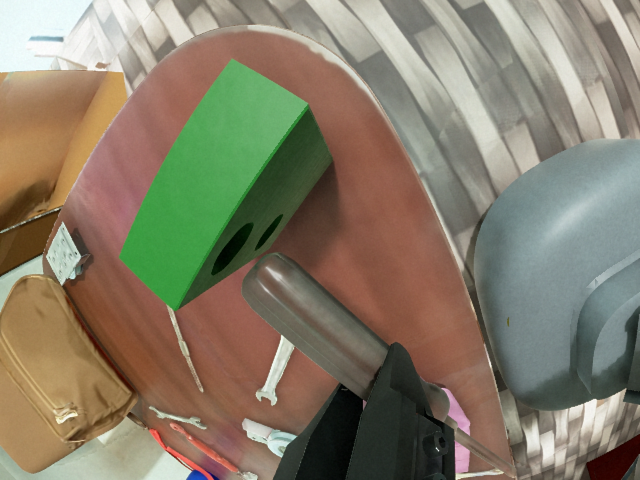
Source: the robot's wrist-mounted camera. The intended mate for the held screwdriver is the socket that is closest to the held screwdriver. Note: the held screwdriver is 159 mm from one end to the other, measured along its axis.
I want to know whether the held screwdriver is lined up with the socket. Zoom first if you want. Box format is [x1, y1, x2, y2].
[150, 160, 400, 410]
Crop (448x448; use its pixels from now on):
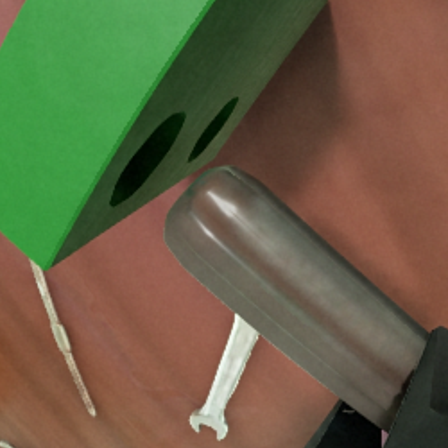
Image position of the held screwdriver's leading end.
(187, 192)
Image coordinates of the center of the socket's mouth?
(148, 159)
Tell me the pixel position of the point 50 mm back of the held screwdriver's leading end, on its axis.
(393, 371)
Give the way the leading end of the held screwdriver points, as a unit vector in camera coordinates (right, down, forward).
[-0.74, -0.67, 0.03]
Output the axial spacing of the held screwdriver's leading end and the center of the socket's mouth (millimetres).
9.4 mm
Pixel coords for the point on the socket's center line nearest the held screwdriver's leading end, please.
(189, 190)
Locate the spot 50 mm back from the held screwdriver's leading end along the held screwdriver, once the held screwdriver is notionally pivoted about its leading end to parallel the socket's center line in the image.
(408, 350)
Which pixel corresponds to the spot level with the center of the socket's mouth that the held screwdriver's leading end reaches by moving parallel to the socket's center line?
(147, 160)
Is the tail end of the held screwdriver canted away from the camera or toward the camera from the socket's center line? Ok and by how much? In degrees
toward, 1°
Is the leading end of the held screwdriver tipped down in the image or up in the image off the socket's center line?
up
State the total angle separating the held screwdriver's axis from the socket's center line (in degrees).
6°
